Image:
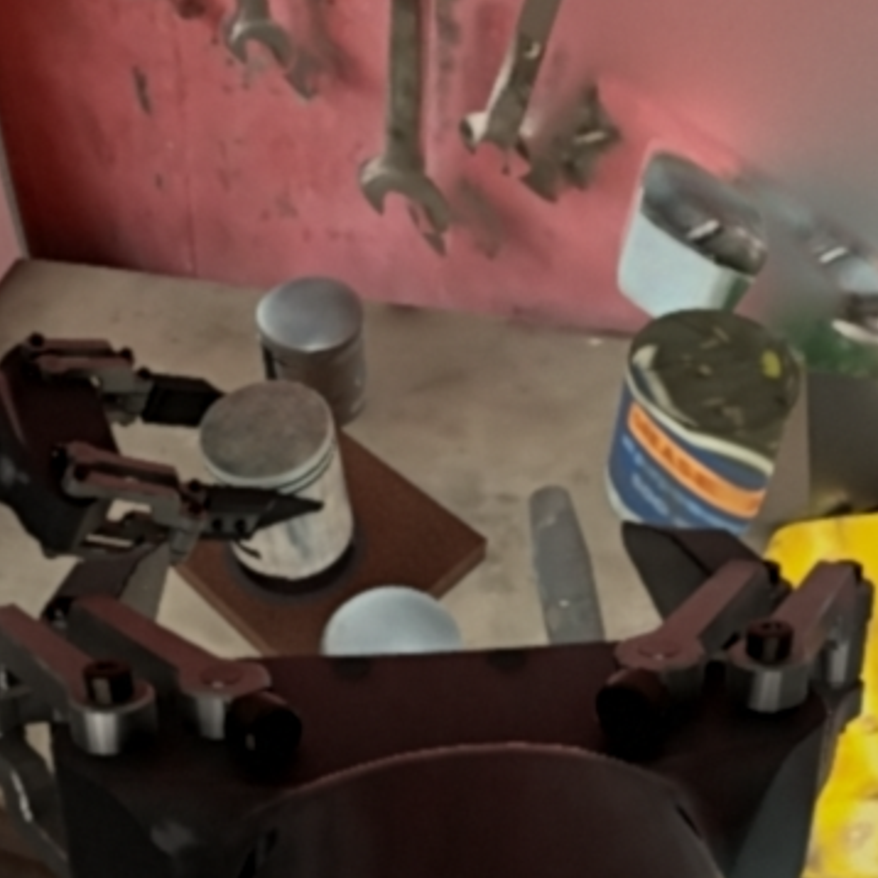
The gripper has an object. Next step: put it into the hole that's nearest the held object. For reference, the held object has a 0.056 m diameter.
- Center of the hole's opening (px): (294, 545)
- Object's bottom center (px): (291, 527)
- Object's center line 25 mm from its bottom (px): (282, 494)
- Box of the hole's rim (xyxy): [235, 498, 354, 595]
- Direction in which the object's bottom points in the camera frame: [0.11, 0.75, 0.65]
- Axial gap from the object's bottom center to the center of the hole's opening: 36.0 mm
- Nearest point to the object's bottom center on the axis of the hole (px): (288, 500)
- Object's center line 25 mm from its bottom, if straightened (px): (286, 494)
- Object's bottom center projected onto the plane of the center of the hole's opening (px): (297, 571)

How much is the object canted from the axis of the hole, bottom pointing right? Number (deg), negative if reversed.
4

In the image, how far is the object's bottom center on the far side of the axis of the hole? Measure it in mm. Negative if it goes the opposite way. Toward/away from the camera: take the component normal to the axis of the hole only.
-15.9

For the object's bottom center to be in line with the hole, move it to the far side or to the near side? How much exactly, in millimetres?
Far side, 15.9 mm
